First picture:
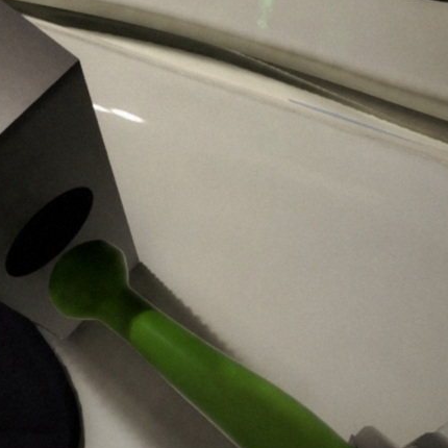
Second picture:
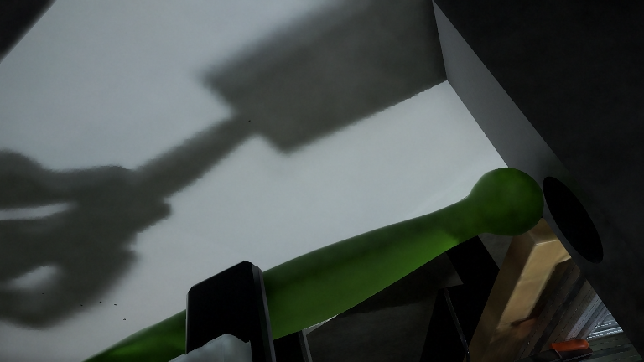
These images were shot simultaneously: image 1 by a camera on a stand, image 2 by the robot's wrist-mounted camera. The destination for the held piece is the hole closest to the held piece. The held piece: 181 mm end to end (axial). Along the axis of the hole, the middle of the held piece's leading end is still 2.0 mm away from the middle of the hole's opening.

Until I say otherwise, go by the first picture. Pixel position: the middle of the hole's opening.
(51, 232)

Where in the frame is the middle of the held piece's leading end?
(62, 256)

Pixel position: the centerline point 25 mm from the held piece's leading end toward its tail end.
(138, 326)

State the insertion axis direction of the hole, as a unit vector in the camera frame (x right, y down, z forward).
[-0.73, -0.64, 0.24]

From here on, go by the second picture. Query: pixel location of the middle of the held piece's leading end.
(540, 189)

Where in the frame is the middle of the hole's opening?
(570, 219)

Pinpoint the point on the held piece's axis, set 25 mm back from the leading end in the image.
(446, 227)

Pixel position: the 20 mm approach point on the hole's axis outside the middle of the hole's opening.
(493, 254)

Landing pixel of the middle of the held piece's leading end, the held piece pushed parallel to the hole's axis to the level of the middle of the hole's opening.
(547, 185)

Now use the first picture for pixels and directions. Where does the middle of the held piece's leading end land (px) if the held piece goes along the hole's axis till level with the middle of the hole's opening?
(57, 251)

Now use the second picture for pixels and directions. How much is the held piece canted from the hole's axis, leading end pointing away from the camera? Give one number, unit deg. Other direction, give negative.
-1

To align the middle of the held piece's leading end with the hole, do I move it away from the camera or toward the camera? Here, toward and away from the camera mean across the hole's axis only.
toward

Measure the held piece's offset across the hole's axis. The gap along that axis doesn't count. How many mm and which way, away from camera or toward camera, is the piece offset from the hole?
1.2 mm away from the camera.

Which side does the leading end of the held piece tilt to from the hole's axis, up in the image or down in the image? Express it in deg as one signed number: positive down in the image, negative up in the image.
3

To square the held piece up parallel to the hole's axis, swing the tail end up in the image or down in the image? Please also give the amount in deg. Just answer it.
3° down
